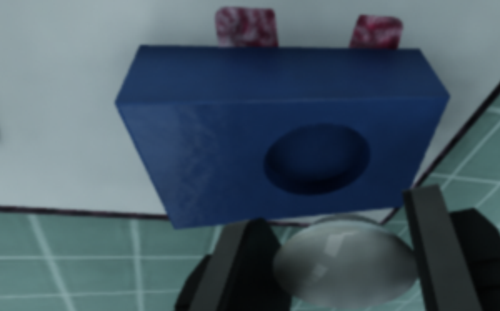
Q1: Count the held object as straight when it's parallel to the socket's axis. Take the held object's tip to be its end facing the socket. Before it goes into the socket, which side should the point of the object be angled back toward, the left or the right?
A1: It should be angled back toward the left.
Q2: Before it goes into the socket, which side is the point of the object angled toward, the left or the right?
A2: It's angled toward the right.
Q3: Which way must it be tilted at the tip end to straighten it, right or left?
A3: left
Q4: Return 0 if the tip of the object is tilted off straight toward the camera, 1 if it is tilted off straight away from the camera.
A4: 1
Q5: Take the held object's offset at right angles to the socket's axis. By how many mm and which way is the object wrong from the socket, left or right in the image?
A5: 3 mm right
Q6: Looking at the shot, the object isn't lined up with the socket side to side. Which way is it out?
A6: Right
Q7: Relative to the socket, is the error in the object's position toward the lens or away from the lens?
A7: Toward the lens
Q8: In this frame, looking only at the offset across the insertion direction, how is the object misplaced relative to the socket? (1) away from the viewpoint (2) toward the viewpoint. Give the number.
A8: 2
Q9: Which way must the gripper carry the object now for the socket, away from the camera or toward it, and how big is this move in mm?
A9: Away from the camera, 13 mm.
